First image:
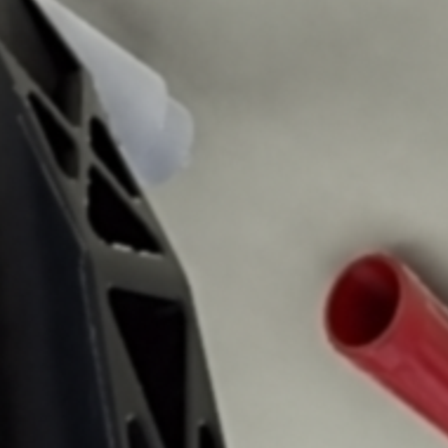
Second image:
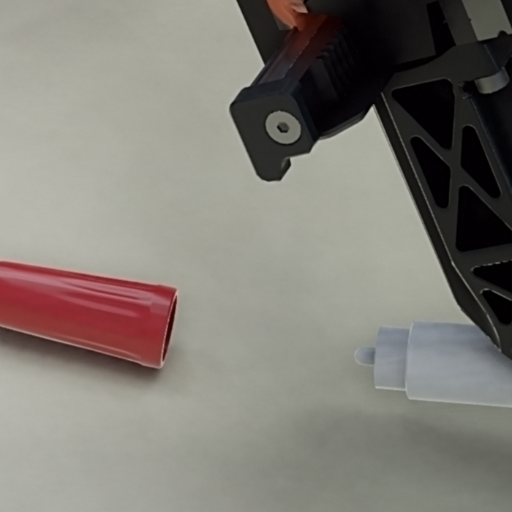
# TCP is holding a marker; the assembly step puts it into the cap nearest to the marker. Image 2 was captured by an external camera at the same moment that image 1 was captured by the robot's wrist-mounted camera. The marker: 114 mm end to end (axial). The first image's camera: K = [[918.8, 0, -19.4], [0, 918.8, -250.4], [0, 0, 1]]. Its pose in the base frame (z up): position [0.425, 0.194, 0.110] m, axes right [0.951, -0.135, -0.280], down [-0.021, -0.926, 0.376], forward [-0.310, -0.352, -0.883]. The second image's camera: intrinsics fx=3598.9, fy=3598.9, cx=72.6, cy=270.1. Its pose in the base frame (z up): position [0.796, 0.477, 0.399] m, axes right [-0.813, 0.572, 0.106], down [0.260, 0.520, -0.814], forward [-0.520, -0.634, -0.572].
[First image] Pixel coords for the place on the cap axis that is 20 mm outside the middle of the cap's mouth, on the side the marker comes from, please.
(261, 212)

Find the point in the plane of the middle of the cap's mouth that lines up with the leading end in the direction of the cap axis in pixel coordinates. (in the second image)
(171, 316)

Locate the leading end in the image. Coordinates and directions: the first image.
(187, 161)

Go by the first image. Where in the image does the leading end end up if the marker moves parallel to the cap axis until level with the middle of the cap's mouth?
(369, 321)

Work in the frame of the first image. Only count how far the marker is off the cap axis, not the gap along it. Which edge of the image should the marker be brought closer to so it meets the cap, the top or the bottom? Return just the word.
top

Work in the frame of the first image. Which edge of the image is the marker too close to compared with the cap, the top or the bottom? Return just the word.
bottom

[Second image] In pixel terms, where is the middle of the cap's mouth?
(169, 328)

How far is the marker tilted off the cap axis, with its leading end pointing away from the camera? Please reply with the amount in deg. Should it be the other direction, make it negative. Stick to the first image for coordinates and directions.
8

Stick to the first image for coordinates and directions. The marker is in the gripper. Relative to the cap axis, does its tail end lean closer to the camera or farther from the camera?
Closer

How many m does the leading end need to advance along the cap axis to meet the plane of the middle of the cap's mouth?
0.035 m

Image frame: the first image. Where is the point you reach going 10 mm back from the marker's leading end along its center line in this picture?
(133, 124)

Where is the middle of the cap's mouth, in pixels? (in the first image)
(363, 302)

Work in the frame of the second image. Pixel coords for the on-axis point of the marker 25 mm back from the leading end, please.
(489, 365)

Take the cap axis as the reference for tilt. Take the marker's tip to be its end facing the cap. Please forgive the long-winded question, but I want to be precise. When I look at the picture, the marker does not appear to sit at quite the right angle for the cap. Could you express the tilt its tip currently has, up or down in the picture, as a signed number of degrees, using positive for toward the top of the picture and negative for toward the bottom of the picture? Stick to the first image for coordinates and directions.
+5°

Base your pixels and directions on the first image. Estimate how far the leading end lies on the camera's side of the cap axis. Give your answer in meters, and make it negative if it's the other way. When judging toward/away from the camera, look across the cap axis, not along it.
0.003

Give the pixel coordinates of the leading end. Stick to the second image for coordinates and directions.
(354, 355)
